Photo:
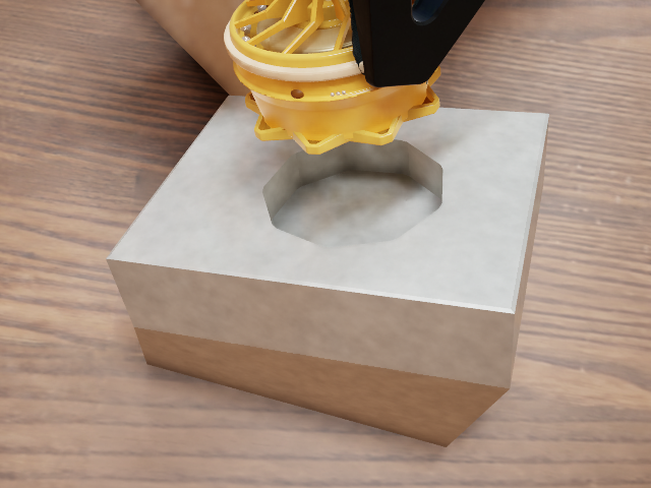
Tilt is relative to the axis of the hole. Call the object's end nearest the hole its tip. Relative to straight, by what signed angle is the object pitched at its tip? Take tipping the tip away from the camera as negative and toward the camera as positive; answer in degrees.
-1.6°

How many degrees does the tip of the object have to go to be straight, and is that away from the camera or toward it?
1.6°, toward the camera

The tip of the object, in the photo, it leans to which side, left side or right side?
right

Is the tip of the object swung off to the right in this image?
Yes.

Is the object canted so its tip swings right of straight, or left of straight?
Right
